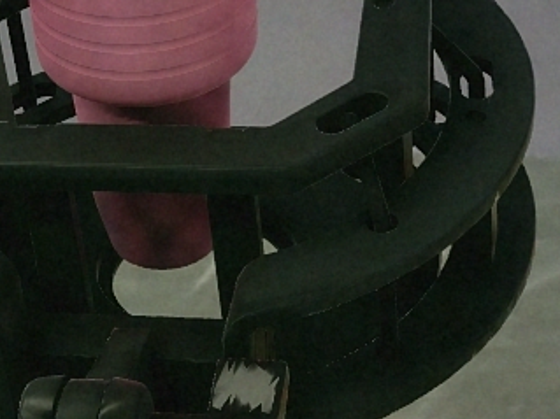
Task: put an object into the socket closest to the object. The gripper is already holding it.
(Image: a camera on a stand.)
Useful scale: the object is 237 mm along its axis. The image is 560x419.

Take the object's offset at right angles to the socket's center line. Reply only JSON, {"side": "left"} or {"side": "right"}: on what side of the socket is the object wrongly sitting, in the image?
{"side": "left"}

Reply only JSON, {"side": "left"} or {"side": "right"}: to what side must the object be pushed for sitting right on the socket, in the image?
{"side": "right"}

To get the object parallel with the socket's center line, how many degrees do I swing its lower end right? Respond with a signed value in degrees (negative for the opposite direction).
1

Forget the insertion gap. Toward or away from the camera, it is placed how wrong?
Too much toward the camera

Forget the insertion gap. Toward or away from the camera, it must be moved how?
Away from the camera

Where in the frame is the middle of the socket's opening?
(194, 257)

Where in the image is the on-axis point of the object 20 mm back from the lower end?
(156, 133)

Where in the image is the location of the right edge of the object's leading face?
(221, 235)

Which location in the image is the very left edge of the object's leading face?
(111, 246)

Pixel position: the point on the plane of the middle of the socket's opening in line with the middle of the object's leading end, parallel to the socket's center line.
(171, 284)
